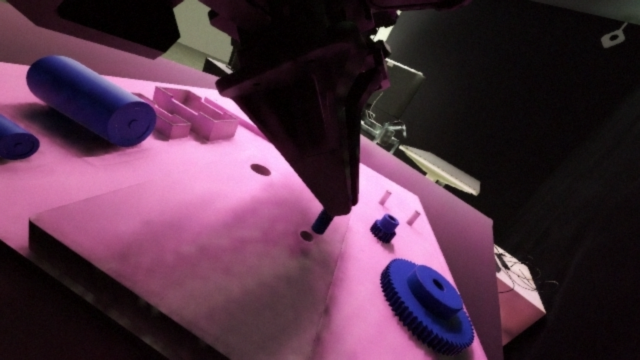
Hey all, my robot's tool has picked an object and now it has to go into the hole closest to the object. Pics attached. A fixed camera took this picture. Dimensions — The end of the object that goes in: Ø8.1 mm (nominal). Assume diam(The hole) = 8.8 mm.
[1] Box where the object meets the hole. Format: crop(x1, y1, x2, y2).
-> crop(270, 180, 370, 280)
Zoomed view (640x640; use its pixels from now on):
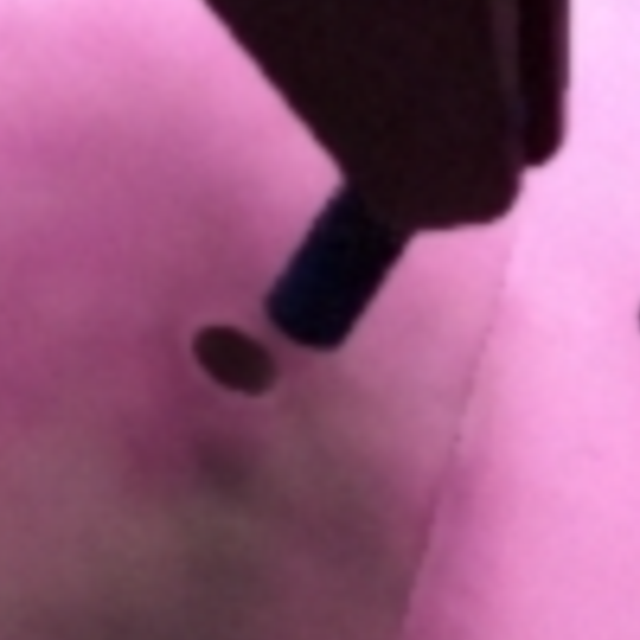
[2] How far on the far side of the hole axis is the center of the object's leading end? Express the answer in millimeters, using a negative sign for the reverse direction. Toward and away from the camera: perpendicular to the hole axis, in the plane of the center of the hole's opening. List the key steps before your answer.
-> Leading end at (304, 321), hole at (237, 359)
Gap along the axis ≈ 9.3 mm
Pushed straight in, it lands at (258, 395)
Its miss has a component of 19.1 px nearer to the camera
Scale that way ≈ 6.29 px/mm
Offset = 19.1 / 6.29 = 3.0 mm
=> -3.0
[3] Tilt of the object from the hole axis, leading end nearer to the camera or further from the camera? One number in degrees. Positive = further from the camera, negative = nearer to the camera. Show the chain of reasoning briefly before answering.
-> Leading end at (304, 321)
10 mm back along its center line: (358, 236)
If it were straight, that would be at (355, 237)
The difference has a component of 1.9 px further from the camera
At about 5.44 px/mm, that's 1.9 / 5.44 = 0.3 mm
Its tail end leans asin(0.3 / 10) = 2° that way, so its leading end points nearer to the camera
=> -2
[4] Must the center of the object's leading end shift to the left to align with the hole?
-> yes
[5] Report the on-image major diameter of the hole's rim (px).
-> 95 px
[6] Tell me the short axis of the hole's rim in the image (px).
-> 55 px
